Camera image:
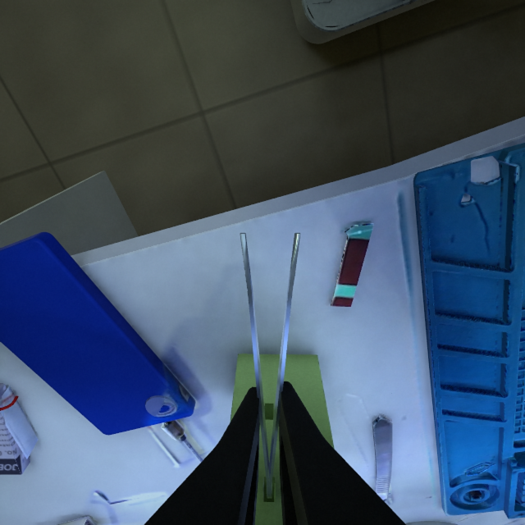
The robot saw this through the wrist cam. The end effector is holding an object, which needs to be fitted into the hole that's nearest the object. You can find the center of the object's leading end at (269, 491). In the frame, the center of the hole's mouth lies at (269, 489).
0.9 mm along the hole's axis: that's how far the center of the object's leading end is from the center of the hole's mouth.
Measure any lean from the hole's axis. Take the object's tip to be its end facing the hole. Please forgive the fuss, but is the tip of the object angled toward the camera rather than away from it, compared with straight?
No
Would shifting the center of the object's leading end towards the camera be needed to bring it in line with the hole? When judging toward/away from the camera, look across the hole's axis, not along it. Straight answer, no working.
no
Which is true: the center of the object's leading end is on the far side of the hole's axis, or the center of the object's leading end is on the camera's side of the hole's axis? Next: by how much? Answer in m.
camera's side, 0.002 m
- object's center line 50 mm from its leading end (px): (269, 420)
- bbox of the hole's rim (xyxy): [262, 476, 275, 502]
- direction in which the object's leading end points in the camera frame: [0.01, 0.84, 0.54]
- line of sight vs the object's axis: 23°
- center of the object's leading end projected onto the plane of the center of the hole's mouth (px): (269, 493)
